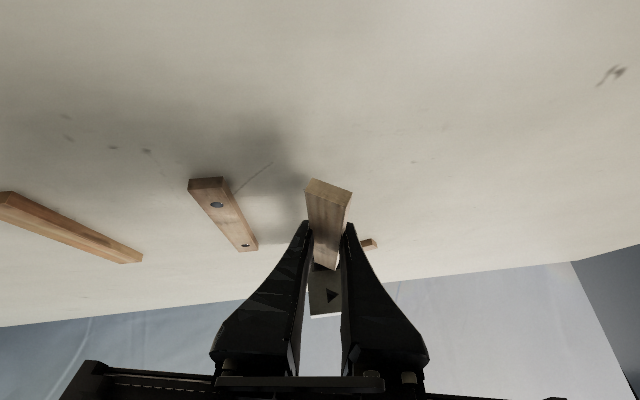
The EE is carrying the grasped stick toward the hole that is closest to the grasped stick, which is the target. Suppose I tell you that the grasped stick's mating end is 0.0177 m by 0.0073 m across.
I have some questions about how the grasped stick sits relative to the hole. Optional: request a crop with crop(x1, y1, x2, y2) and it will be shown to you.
crop(270, 210, 370, 310)
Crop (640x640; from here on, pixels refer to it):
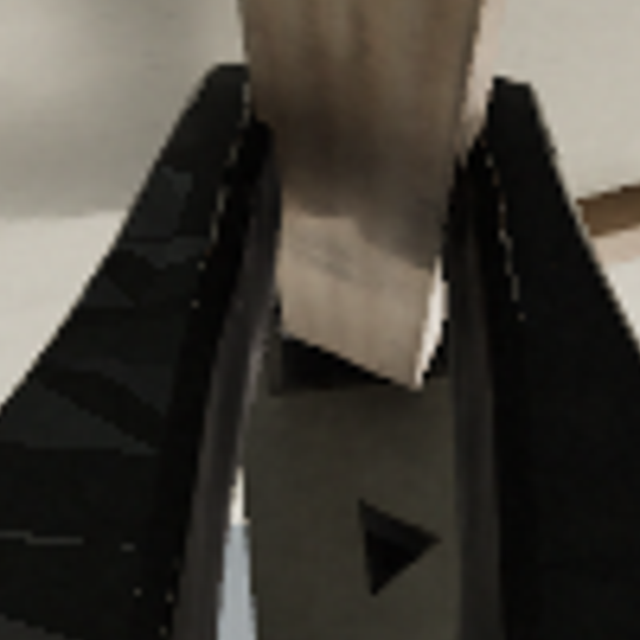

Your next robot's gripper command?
Twist the grasped stick 31° anticlockwise, as seen from its rear end. Then push it straight in.

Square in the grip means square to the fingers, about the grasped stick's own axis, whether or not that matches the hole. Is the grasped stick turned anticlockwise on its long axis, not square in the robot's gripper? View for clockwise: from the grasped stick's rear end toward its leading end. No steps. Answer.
no
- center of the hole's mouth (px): (363, 334)
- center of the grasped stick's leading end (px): (360, 333)
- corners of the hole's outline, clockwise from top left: (275, 303), (440, 284), (452, 366), (284, 386)
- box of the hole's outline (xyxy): [275, 284, 452, 386]
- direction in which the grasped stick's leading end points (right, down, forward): [0.01, 0.47, 0.88]

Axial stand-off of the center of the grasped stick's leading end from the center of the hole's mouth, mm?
Can't tell exactly from nearly end-on: about 0 to 12 mm. A look from the side would settle it.
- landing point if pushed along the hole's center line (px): (360, 335)
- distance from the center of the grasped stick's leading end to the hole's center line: 0.4 mm
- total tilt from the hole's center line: 1°
